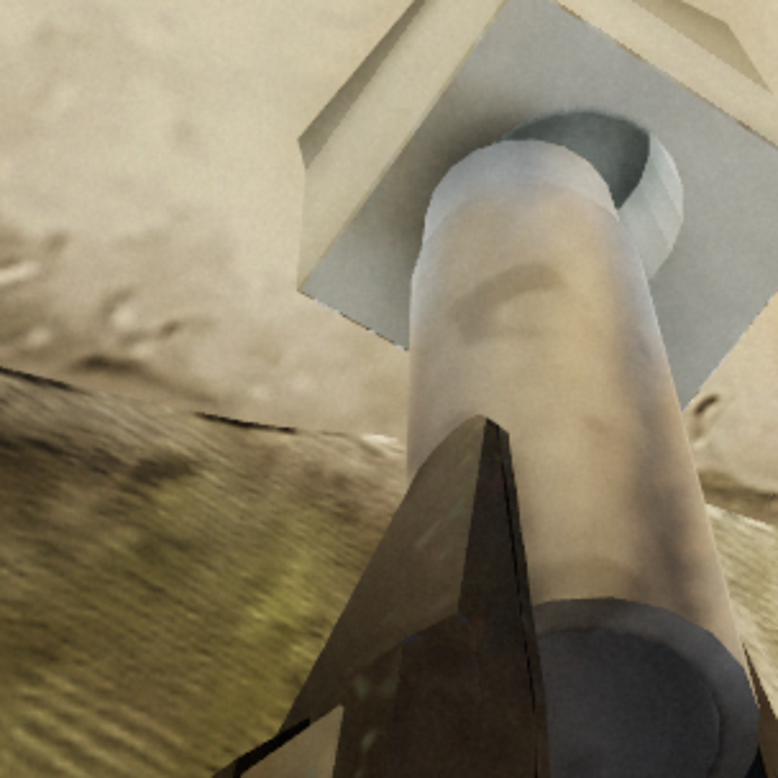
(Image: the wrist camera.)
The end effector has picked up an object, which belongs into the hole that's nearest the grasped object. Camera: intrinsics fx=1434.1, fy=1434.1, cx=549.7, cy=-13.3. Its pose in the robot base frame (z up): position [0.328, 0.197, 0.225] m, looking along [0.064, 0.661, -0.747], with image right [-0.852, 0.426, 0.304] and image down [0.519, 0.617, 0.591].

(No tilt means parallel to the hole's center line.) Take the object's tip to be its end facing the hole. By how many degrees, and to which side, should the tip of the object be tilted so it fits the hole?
4° to the left
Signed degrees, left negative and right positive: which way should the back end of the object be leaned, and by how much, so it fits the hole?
+4°
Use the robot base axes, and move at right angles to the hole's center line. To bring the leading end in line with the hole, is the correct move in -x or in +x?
-x
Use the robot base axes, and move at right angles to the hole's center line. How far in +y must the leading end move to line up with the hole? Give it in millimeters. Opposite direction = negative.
3.3
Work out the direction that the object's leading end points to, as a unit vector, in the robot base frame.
[-0.05, 0.38, -0.92]
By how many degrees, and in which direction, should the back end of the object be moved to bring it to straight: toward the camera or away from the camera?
2°, toward the camera
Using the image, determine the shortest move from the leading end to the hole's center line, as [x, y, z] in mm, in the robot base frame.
[-6.2, 3.3, 1.3]
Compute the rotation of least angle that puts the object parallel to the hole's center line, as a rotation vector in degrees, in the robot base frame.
[1, -4, -2]
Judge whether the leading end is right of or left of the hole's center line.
Left
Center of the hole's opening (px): [574, 212]
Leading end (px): [521, 226]
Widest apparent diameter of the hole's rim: 222 px
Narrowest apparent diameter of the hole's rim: 200 px
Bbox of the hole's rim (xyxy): [463, 108, 682, 311]
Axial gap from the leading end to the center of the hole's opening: 2.8 mm
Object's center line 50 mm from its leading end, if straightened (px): [581, 463]
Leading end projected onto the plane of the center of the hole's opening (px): [518, 216]
